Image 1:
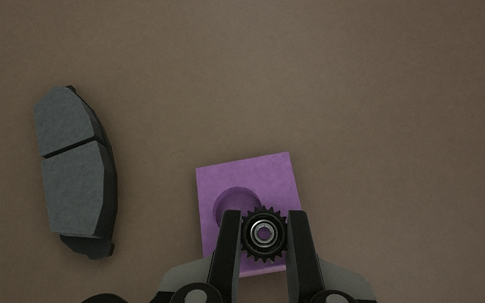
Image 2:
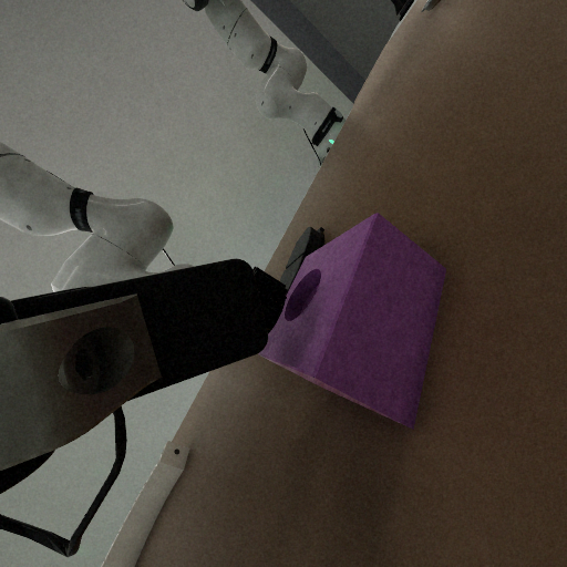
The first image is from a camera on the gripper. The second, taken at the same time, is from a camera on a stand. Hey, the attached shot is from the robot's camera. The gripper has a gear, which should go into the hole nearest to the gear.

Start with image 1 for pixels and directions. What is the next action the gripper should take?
Tilt the gear's back end 4.8° left, pivoting on its leading end. Shift the gear 11.7 mm left and 13.1 mm up in the image. Then push it straight in.
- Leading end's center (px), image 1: [263, 237]
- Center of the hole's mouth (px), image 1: [237, 210]
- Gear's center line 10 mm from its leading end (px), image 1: [264, 233]
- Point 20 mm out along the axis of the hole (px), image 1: [230, 198]
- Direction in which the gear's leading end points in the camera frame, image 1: [0.04, 0.39, 0.92]
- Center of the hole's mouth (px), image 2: [301, 294]
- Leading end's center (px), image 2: [268, 315]
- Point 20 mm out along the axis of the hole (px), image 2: [254, 264]
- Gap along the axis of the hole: 10.2 mm
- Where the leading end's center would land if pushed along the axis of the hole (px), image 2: [297, 331]
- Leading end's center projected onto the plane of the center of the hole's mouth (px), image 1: [265, 241]
